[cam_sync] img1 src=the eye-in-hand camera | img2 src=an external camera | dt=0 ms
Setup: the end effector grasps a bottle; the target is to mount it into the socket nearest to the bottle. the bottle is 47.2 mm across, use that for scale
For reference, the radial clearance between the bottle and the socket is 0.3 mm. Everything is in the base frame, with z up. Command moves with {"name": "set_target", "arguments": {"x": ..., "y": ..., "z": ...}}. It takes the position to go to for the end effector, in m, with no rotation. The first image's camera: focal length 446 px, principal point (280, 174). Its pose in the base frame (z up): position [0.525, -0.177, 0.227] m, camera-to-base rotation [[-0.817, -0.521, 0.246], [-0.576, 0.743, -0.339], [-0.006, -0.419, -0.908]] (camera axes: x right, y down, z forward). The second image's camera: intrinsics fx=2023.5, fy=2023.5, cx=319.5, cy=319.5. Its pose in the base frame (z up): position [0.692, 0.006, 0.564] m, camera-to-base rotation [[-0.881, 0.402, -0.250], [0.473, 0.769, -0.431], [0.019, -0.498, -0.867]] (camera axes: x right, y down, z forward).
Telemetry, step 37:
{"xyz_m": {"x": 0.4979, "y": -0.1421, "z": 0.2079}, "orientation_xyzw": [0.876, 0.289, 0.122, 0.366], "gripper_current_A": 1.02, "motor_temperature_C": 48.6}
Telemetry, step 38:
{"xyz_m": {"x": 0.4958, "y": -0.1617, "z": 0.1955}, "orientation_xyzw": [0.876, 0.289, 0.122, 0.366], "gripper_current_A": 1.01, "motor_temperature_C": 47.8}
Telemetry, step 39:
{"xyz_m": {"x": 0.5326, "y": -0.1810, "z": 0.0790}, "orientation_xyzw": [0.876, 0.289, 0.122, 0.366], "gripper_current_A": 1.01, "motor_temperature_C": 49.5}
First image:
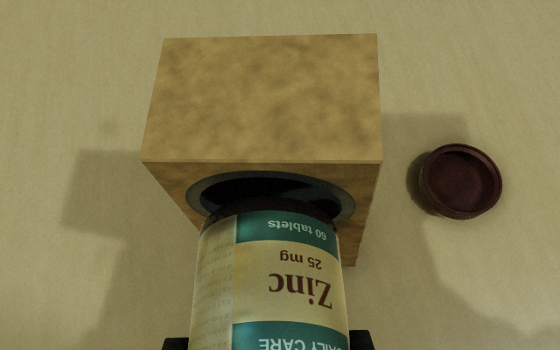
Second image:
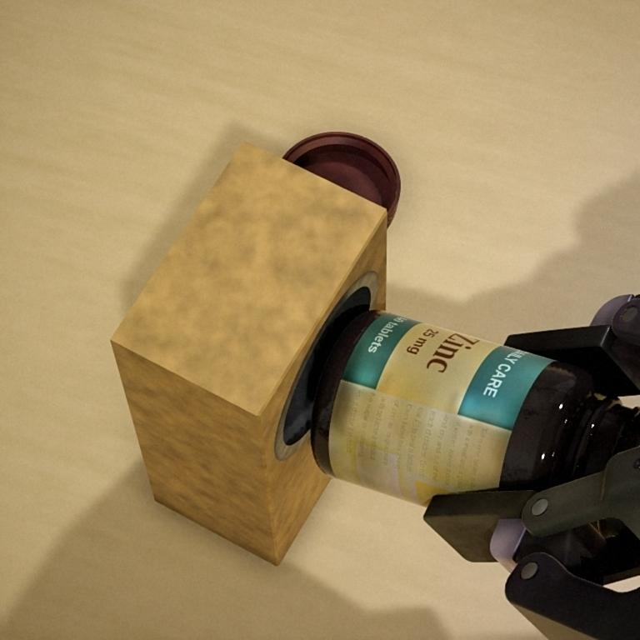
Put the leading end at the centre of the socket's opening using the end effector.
{"name": "set_target", "arguments": {"x": 0.5354, "y": -0.1864, "z": 0.0863}}

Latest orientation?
[0.876, 0.289, 0.122, 0.366]

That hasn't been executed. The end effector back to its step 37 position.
{"name": "set_target", "arguments": {"x": 0.4979, "y": -0.1421, "z": 0.2079}}
